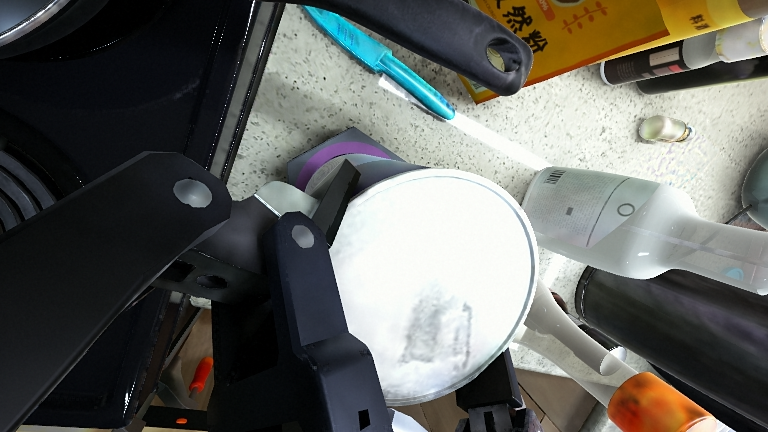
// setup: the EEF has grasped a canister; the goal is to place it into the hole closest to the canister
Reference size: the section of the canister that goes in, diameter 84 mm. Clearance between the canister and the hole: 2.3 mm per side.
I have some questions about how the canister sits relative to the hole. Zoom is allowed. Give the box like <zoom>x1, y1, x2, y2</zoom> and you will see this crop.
<zoom>240, 90, 470, 320</zoom>
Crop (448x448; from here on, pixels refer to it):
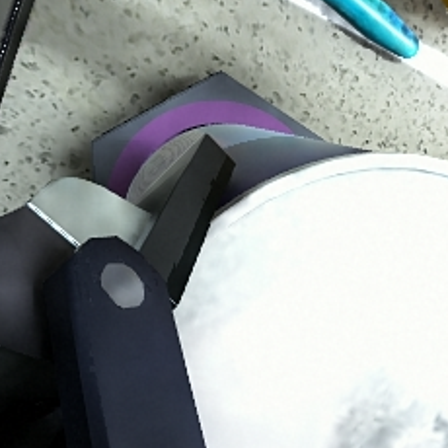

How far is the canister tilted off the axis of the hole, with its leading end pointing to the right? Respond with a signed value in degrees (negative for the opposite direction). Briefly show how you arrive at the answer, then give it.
Leading end at (227, 228)
50 mm back along its center line: (254, 262)
If it were straight, that would be at (252, 262)
The difference has a component of 1.5 px to the right
At about 3.05 px/mm, that's 1.5 / 3.05 = 0.5 mm
Its tail end leans asin(0.5 / 50) = 1° that way, so its leading end points to the left
=> -1

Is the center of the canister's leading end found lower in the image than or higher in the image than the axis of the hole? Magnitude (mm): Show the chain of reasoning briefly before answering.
Leading end at (227, 228), hole at (219, 214)
Gap along the axis ≈ 48.2 mm
Pushed straight in, it lands at (212, 207)
Its miss has a component of 7.7 px toward the top of the picture
Scale that way ≈ 1.97 px/mm
Offset = 7.7 / 1.97 = 3.9 mm
=> 3.9 mm higher

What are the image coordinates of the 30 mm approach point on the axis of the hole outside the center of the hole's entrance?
(229, 227)

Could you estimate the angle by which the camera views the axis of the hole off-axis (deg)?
14

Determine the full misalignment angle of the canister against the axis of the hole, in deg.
1
